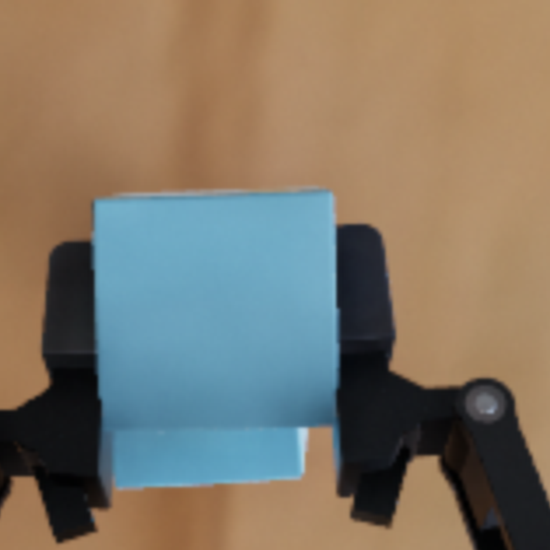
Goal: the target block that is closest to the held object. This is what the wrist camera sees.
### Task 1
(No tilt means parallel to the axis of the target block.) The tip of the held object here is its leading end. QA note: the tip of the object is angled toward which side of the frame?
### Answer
Left

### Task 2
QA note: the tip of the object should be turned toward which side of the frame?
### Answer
Right

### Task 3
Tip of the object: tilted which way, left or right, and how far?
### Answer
4° to the left

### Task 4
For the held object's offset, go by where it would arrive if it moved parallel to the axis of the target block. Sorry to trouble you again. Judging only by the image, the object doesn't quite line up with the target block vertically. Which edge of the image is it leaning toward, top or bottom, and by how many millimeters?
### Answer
Top, 17.3 mm

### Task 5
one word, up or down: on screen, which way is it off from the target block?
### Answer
up

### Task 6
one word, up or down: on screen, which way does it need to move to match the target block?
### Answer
down

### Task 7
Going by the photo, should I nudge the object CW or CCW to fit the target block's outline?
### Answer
Nudge it 4° CCW.

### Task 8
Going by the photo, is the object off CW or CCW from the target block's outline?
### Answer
It's off 4° CW.

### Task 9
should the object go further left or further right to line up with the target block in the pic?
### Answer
further left
